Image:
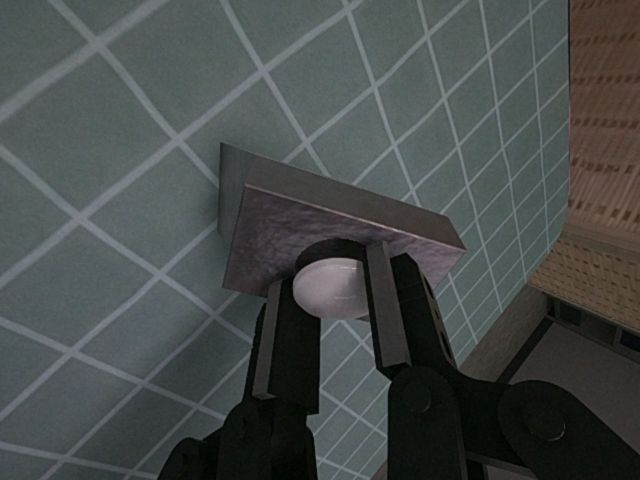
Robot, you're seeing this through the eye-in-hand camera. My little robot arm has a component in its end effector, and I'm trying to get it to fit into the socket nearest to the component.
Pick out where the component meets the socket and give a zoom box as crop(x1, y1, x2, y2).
crop(250, 160, 420, 330)
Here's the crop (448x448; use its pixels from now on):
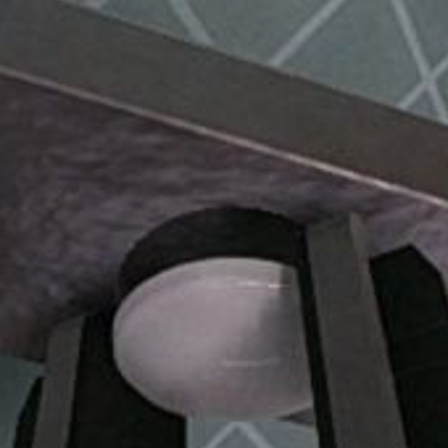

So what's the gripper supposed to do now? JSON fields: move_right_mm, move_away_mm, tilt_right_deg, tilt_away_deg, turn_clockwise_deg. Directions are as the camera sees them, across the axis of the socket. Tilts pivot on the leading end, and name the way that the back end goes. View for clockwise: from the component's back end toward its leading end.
{"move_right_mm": -0.5, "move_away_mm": 2.6, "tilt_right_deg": 2, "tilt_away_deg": -6, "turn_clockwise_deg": 0}
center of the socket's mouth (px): (228,296)
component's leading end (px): (232,305)
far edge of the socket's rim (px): (232,371)
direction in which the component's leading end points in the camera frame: [0.03, -0.70, 0.71]
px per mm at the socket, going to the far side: 5.4
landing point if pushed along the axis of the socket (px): (231,281)
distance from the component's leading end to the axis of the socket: 2.7 mm
